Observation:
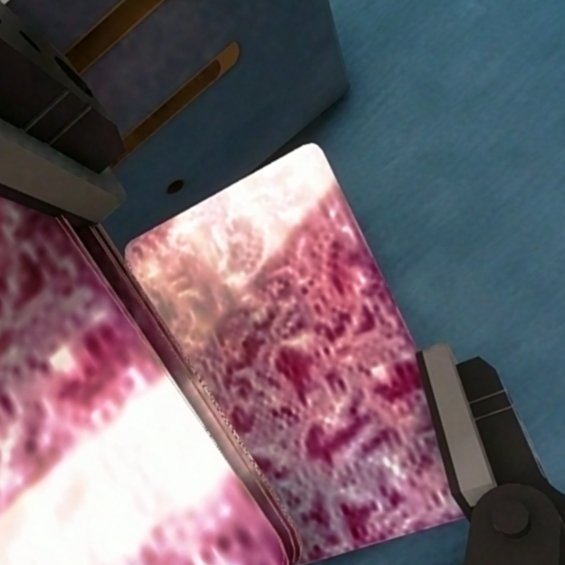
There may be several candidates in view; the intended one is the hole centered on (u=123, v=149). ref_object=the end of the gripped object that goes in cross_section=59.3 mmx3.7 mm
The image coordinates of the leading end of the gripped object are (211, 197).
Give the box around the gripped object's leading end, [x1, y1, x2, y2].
[123, 139, 314, 247]
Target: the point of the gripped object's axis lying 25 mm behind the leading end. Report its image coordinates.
(252, 291)
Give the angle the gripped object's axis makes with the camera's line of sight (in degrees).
75°
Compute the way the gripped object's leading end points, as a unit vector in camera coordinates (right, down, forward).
[-0.40, -0.91, 0.13]
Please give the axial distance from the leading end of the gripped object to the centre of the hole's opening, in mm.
20 mm
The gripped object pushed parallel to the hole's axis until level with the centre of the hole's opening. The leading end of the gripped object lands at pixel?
(169, 142)
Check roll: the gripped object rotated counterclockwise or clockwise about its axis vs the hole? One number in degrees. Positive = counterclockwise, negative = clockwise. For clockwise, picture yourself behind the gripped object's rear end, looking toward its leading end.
9
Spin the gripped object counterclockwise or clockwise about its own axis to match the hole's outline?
Clockwise
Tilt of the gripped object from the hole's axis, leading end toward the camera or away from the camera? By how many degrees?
Toward, 12°
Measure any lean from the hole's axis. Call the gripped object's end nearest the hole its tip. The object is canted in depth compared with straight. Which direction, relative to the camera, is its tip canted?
Toward the camera
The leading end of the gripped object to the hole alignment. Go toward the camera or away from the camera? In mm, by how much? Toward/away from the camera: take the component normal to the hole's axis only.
Toward, 9 mm
